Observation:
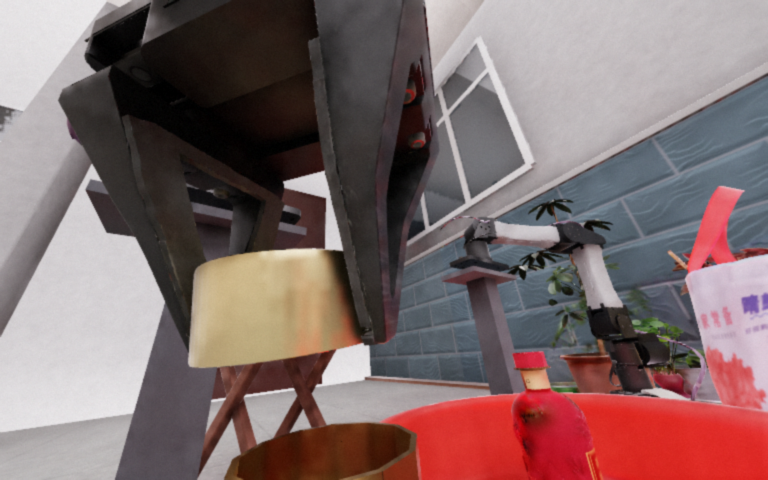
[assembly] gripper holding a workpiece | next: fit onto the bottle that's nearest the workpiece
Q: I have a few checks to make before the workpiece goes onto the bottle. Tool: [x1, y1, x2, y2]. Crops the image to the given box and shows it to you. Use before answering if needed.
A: [40, 20, 500, 480]
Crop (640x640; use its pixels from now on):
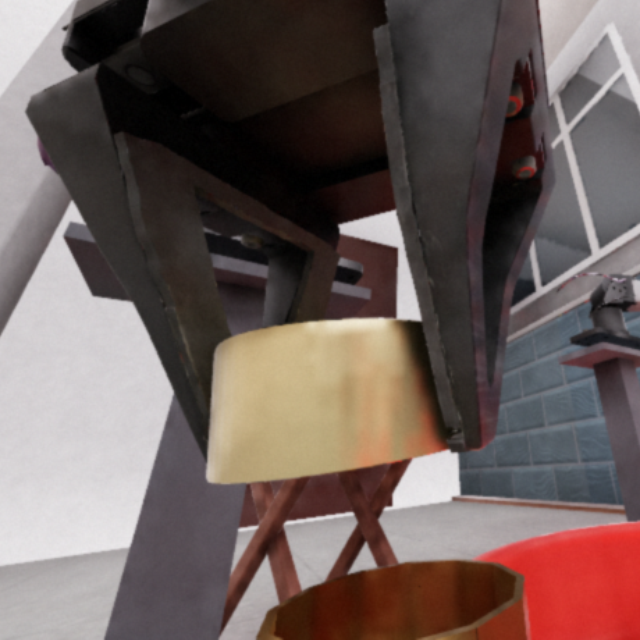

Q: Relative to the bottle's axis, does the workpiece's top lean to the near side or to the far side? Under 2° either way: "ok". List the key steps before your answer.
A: Bottom at [355, 455]
20 mm back along its center line: [353, 356]
If it were straight, that would be at [361, 359]
The difference has a component of 3.3 px to the near side
At about 1.31 px/mm, that's 3.3 / 1.31 = 2.5 mm
Its top leans asin(2.5 / 20) = 7° that way, so its bottom points to the far side
Answer: Near side

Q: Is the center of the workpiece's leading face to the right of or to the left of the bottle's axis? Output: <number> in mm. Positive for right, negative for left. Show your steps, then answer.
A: Bottom at [355, 455], bottle at [402, 591]
Gap along the axis ≈ 22.0 mm
Pushed straight on, it lands at [346, 591]
Its miss has a component of 56.3 px left
Scale that way ≈ 6.16 px/mm
Offset = 56.3 / 6.16 = 9.1 mm
Answer: -9.1

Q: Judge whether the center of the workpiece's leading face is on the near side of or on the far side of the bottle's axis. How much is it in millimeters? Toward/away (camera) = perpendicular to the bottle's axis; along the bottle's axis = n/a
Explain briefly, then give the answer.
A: Bottom at [355, 455], bottle at [402, 591]
Gap along the axis ≈ 22.0 mm
Pushed straight on, it lands at [346, 591]
Its miss has a component of 9.6 px to the far side
Scale that way ≈ 1.8 px/mm
Offset = 9.6 / 1.8 = 5.3 mm
Answer: 5.3 mm to the far side

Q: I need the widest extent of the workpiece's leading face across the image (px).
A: 269

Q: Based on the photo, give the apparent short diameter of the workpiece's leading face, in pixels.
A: 23

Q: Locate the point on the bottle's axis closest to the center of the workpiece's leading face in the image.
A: [403, 450]
